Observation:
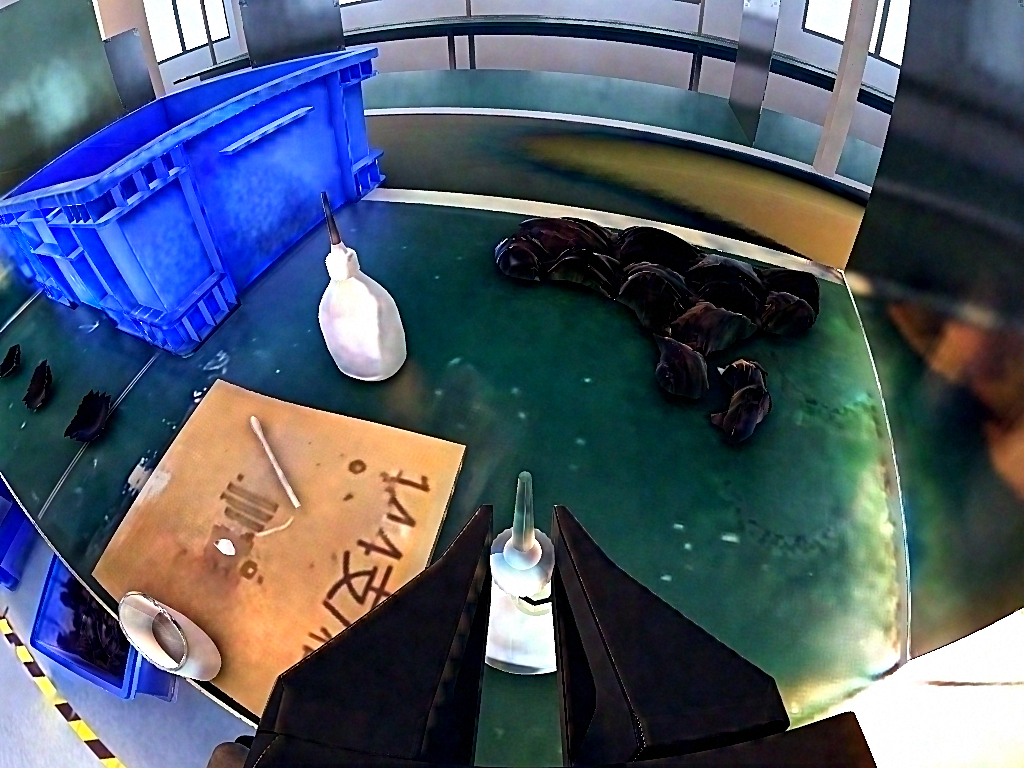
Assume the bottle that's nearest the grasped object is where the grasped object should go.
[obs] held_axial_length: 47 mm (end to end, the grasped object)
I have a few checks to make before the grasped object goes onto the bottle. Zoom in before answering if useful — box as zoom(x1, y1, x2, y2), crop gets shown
zoom(430, 470, 600, 640)
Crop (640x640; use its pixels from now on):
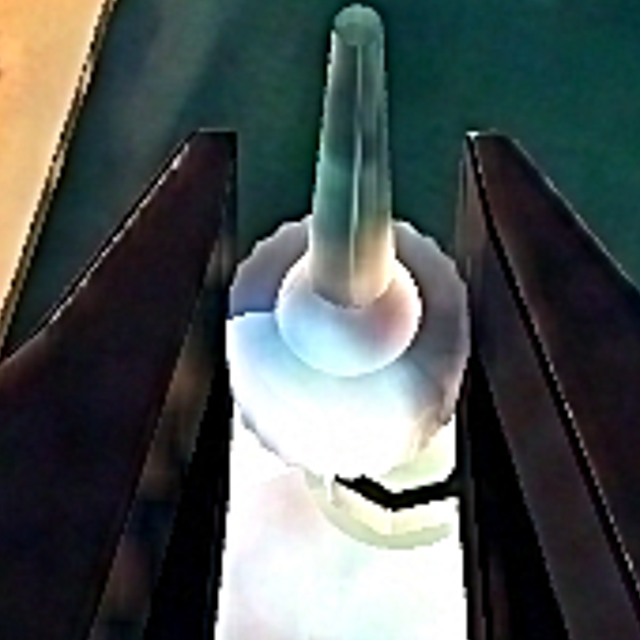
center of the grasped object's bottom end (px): (346, 369)
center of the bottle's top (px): (403, 428)
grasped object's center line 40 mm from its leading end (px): (354, 94)
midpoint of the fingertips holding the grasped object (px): (347, 198)
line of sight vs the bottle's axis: 16°
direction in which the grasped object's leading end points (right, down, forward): [0.01, 0.68, 0.73]
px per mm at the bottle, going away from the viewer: 13.4
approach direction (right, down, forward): [0.01, 0.66, 0.75]
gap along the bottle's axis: 3.3 mm
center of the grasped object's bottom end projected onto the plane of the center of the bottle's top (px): (345, 383)
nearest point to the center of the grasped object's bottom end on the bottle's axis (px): (405, 415)
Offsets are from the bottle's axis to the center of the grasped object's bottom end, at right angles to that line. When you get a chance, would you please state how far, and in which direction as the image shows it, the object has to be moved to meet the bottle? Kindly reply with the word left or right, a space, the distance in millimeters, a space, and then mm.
right 4.3 mm
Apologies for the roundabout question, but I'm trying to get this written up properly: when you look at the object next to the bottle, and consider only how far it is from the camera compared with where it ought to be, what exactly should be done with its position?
Move it closer to the camera
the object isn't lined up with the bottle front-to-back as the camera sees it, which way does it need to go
forward, toward the camera
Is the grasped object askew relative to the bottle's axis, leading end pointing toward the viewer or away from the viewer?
toward
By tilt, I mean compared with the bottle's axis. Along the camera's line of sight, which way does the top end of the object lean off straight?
Away from the camera
